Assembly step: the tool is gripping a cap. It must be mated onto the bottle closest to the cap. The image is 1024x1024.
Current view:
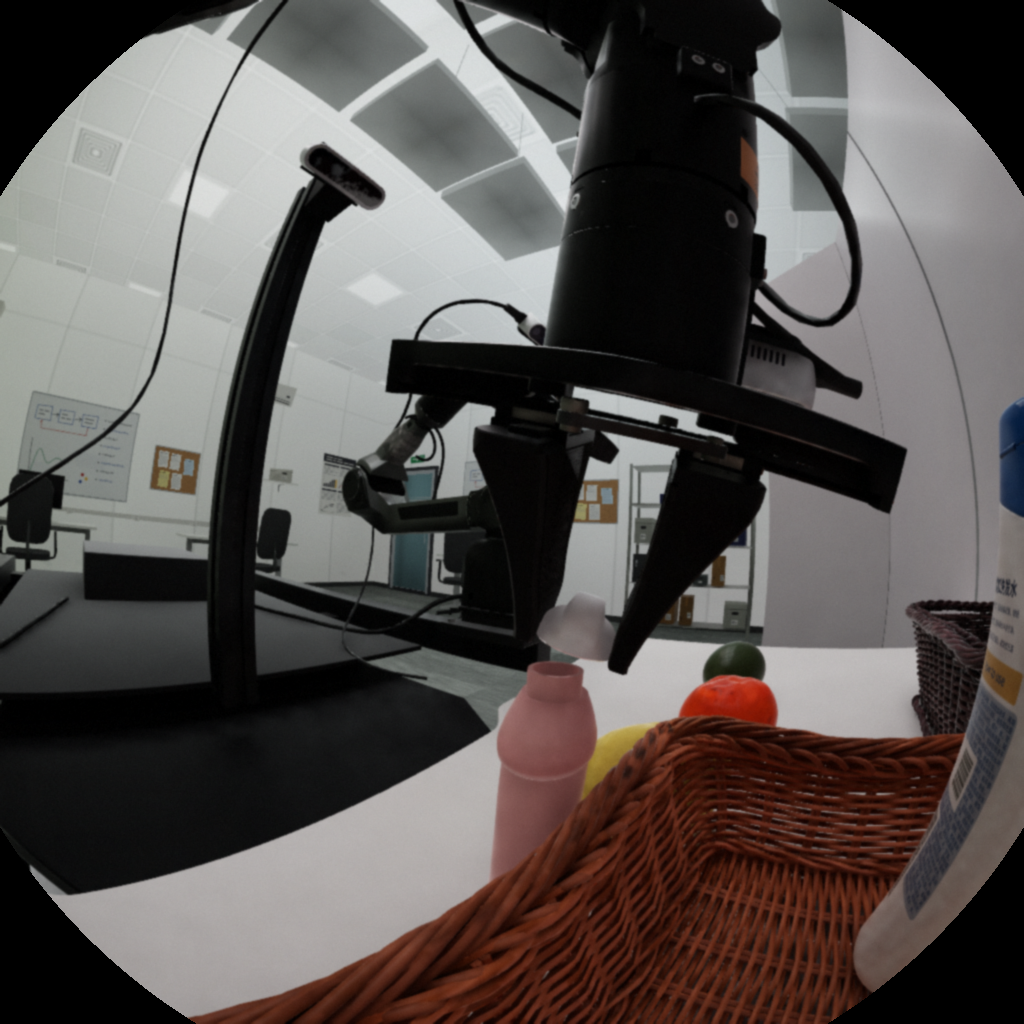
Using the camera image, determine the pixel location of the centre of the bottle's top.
[555, 668]
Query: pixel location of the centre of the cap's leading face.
[573, 646]
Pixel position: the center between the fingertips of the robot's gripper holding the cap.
[576, 640]
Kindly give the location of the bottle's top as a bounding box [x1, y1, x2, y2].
[527, 661, 583, 677]
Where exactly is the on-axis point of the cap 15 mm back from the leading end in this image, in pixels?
[587, 607]
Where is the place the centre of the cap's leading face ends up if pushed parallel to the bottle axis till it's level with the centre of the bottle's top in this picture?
[571, 664]
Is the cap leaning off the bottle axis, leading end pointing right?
No
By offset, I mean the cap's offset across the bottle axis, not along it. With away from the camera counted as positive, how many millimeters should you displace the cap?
-7 mm
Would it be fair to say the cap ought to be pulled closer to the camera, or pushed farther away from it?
pulled
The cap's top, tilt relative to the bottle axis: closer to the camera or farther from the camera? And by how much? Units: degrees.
Closer, 1°
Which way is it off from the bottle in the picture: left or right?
Right
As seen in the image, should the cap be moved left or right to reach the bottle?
Left
